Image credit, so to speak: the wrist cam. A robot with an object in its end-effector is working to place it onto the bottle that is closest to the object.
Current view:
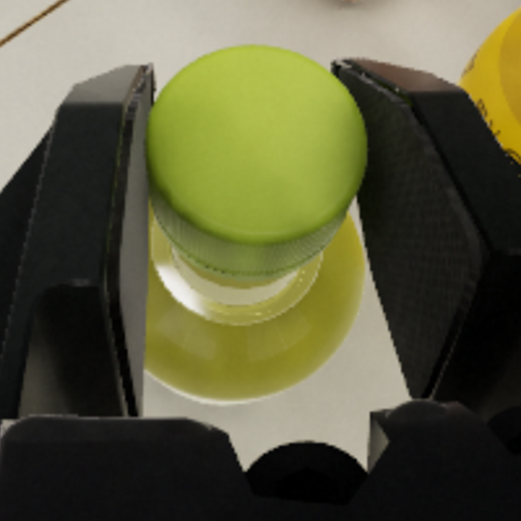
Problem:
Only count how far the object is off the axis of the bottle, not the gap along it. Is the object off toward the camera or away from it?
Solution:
away

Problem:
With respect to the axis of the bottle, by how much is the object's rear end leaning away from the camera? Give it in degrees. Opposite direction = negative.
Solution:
+4

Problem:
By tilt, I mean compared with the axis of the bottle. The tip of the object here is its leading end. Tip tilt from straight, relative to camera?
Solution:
4° toward the camera.
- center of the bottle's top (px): (242, 215)
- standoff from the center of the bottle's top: 8 mm
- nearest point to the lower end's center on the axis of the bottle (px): (245, 199)
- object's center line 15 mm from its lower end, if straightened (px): (255, 151)
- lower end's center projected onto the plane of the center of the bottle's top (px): (246, 204)
